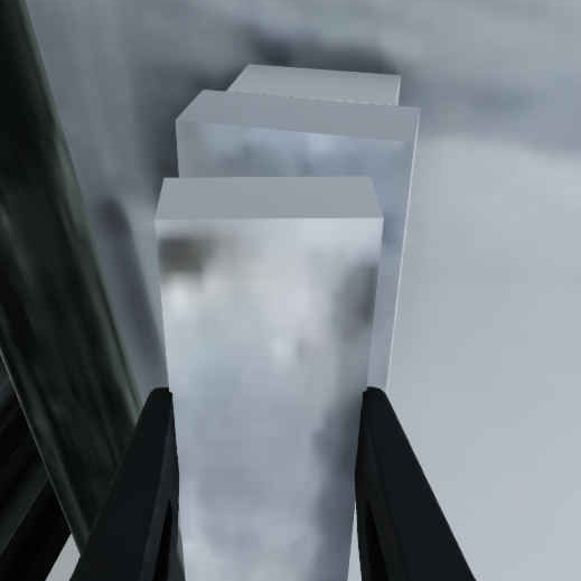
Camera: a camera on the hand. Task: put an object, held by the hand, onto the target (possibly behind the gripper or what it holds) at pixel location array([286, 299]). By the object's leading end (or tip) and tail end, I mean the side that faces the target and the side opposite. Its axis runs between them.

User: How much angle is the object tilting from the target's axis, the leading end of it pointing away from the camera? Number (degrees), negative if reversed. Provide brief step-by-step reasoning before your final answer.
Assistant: Leading end at (266, 387)
10 mm back along its center line: (267, 432)
If it were straight, that would be at (251, 431)
The difference has a component of 2.8 px toward the camera
At about 4.42 px/mm, that's 2.8 / 4.42 = 0.6 mm
Its tail end leans asin(0.6 / 10) = 3° that way, so its leading end points away from the camera
Answer: 3
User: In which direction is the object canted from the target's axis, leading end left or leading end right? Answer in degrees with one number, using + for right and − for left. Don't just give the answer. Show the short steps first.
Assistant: Leading end at (266, 387)
10 mm back along its center line: (267, 432)
If it were straight, that would be at (251, 431)
The difference has a component of 15.9 px right
At about 6.45 px/mm, that's 15.9 / 6.45 = 2.5 mm
Its tail end leans asin(2.5 / 10) = 14° that way, so its leading end points left
Answer: -14
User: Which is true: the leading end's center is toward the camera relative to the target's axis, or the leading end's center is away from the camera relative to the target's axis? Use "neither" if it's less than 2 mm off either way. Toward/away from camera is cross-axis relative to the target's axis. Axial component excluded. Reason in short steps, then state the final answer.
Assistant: Leading end at (266, 387), target at (286, 299)
Gap along the axis ≈ 33.4 mm
Pushed straight on, it lands at (304, 277)
Its miss has a component of 26.8 px toward the camera
Scale that way ≈ 3.83 px/mm
Offset = 26.8 / 3.83 = 7.0 mm
Answer: Toward
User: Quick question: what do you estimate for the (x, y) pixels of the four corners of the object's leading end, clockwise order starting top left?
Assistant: (164, 177), (370, 176), (339, 538), (191, 539)
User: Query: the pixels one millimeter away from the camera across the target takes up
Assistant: 3.7
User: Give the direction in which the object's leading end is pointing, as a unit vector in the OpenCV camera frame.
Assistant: [0.00, -0.51, 0.86]
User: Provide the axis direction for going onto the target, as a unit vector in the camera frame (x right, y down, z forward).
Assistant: [0.25, -0.49, 0.83]
